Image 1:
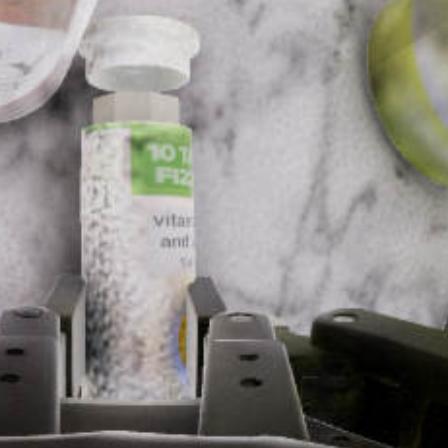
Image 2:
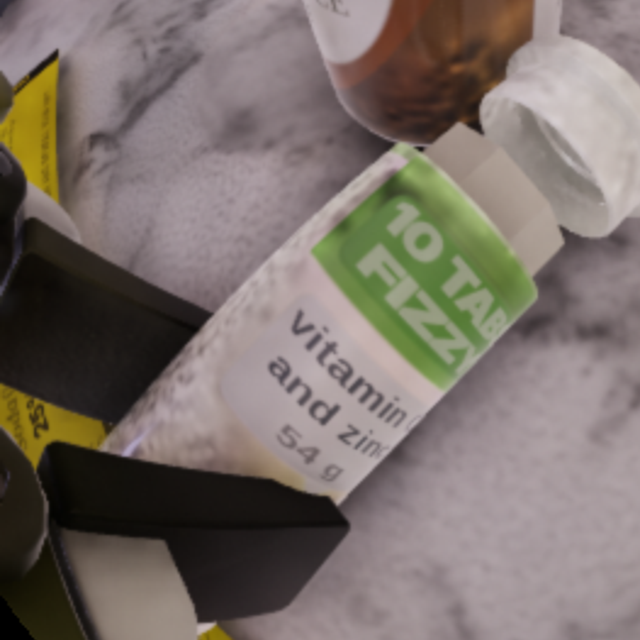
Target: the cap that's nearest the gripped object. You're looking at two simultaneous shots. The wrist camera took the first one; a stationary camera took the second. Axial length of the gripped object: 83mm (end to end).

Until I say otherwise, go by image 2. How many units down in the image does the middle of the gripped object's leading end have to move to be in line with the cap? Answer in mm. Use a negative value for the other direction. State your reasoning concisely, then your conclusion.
Leading end at [504, 187], cap at [541, 170]
Gap along the axis ≈ 7.0 mm
Pushed straight in, it lands at [537, 158]
Its miss has a component of 11.8 px up in the image
Scale that way ≈ 6.59 px/mm
Offset = 11.8 / 6.59 = 1.8 mm
So: 1.8
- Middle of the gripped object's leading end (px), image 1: [136, 102]
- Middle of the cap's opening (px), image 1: [138, 79]
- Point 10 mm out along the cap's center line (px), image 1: [138, 115]
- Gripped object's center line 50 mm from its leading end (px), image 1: [137, 291]
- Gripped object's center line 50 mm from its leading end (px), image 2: [255, 429]
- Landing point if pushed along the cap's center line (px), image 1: [136, 76]
